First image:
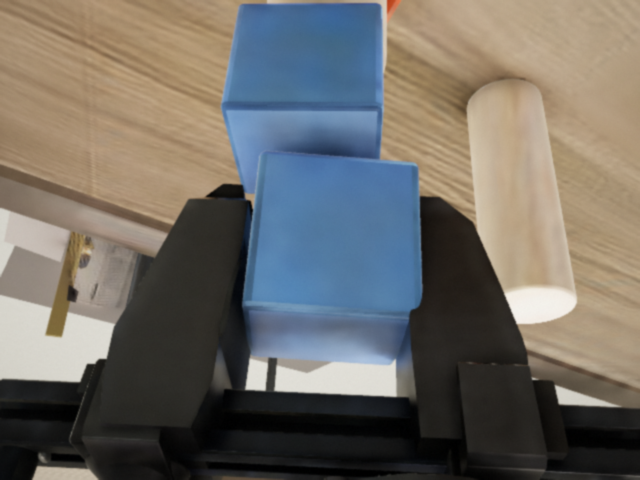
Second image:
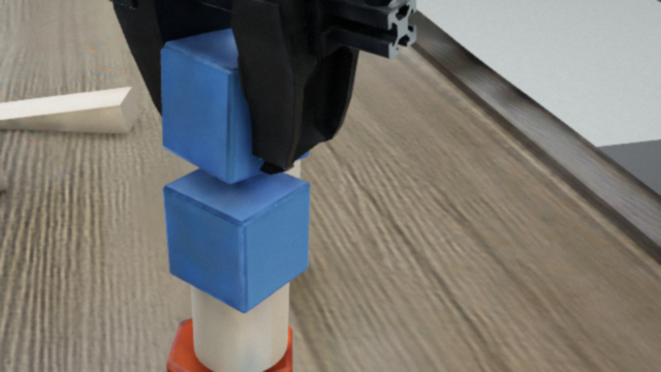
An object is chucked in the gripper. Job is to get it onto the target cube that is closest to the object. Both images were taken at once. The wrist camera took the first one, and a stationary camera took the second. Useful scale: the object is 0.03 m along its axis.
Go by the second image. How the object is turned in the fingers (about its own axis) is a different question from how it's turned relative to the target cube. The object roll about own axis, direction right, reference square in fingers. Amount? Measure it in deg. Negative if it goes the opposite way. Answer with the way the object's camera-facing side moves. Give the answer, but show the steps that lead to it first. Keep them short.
Across its leading end, its midline runs from (193, 166) to (274, 140)
Square in the fingers, that would run from (197, 168) to (271, 138)
So it's rolled about 5° left
Answer: -5
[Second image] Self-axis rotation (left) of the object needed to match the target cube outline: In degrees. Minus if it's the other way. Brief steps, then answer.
Across its leading end, its midline runs from (193, 166) to (274, 140)
Matched to the target cube, that would run from (197, 168) to (270, 138)
So it's rolled about 6° left
Answer: -6
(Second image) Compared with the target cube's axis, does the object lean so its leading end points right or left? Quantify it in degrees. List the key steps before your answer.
Leading end at (236, 152)
20 mm back along its center line: (238, 83)
If it were straight, that would be at (234, 84)
The difference has a component of 3.8 px right
At about 3.84 px/mm, that's 3.8 / 3.84 = 1.0 mm
Its tail end leans asin(1.0 / 20) = 3° that way, so its leading end points left
Answer: 3 degrees left
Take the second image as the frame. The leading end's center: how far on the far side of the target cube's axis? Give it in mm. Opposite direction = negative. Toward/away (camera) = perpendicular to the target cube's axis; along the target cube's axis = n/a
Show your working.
The second image: leading end at (236, 152), target cube at (237, 184)
The first image: leading end at (333, 195), target cube at (305, 156)
Let g be the gap along the axis, d the offset away from the second image's camera, and s the offset to the right in the second image
s ≈ 0.0 mm
In the second image it looks 8.6 mm out along the axis: 0.87 g + 0.49 d = 8.6
In the first image it looks 6.1 mm across the axis (right is positive): 0.77 d - 0.64 s = 6.1
Solving: g = 5.4 mm, d = 7.9 mm
Answer: +7.9
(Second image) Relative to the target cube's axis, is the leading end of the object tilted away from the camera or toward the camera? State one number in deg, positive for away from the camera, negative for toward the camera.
-2
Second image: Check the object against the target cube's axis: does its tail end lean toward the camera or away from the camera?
Away
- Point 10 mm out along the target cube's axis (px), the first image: (302, 197)
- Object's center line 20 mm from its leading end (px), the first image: (328, 287)
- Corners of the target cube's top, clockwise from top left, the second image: (159, 185), (232, 149), (312, 182), (242, 224)
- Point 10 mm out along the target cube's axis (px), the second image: (236, 150)
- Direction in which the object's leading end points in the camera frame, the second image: [-0.08, 0.89, 0.45]
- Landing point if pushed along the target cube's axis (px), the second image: (236, 170)
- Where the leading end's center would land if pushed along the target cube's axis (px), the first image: (333, 173)
